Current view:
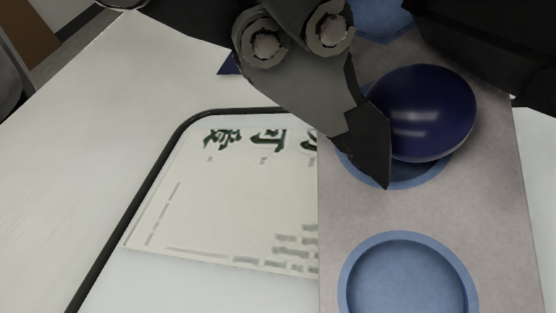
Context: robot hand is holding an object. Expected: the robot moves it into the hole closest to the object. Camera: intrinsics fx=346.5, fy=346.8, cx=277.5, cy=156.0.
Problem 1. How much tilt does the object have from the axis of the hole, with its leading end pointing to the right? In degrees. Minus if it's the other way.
2.4
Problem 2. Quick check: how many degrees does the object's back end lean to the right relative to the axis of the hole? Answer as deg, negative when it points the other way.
-2.4
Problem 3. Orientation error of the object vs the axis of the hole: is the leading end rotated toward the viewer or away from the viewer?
Toward
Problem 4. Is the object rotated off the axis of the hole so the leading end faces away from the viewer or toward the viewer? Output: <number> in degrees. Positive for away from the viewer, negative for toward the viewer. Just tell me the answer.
-8.1
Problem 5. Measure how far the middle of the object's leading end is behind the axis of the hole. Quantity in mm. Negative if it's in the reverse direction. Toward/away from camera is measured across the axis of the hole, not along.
2.7
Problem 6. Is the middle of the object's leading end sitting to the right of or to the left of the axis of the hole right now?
Right
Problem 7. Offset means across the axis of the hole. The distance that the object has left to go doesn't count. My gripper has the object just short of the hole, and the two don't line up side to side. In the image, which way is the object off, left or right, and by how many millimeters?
Right, 6.3 mm
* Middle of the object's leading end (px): (415, 118)
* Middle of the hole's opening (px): (392, 131)
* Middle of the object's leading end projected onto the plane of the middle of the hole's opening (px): (414, 125)
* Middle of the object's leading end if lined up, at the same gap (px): (392, 125)
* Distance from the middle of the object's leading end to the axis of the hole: 6.9 mm
